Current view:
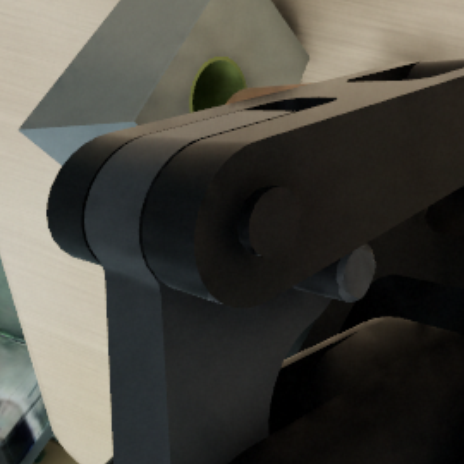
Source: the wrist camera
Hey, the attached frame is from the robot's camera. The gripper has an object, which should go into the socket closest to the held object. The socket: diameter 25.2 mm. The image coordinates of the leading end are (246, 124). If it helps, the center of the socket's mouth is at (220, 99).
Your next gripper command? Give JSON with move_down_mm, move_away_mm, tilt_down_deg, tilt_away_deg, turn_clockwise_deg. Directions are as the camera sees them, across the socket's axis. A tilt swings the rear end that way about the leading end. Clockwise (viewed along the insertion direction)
{"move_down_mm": -8.6, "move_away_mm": -5.6, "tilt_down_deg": -1, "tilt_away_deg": 12, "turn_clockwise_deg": 0}
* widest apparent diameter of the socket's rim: 79 px
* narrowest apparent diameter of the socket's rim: 52 px
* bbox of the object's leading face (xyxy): [217, 88, 273, 161]

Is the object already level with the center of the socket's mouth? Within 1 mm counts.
no
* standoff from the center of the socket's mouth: 6.3 mm
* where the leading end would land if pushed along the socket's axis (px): (230, 125)
